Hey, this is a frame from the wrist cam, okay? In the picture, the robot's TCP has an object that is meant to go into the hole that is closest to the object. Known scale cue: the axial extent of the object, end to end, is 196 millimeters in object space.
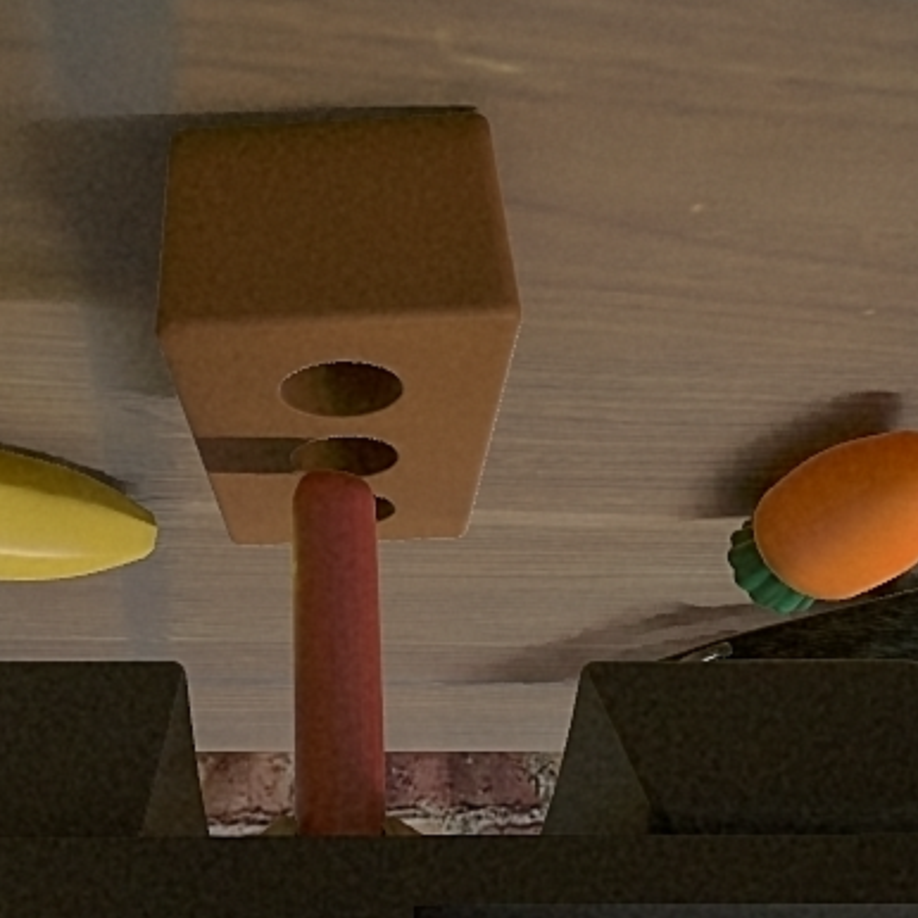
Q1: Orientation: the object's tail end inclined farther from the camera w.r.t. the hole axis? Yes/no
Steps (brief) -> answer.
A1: If it were straight, the object would be seen about 68° from end-on
It's seen about 64° from end-on
Its tail end leans 68 - 64 = 4° closer to the camera, so its leading end points farther from the camera
=> no
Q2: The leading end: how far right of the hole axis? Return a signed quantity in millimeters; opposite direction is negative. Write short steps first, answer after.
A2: Leading end at (332, 476), hole at (344, 458)
Gap along the axis ≈ 4.3 mm
Pushed straight in, it lands at (331, 454)
Its miss has a component of 12.4 px left
Scale that way ≈ 5.37 px/mm
Offset = 12.4 / 5.37 = 2.3 mm
=> -2.3
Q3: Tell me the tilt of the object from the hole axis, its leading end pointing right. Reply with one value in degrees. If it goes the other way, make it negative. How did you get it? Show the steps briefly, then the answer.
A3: Leading end at (332, 476)
50 mm back along its center line: (314, 777)
If it were straight, that would be at (344, 782)
The difference has a component of 29.0 px left
At about 6.53 px/mm, that's 29.0 / 6.53 = 4.4 mm
Its tail end leans asin(4.4 / 50) = 5° that way, so its leading end points right
=> +5
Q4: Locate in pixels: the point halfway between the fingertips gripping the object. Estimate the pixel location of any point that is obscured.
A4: (333, 843)
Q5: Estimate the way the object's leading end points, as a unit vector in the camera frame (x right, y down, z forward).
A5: [0.08, -0.79, 0.61]
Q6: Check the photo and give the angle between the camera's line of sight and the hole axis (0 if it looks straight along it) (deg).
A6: 67
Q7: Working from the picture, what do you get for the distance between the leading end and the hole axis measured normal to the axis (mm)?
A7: 3.1
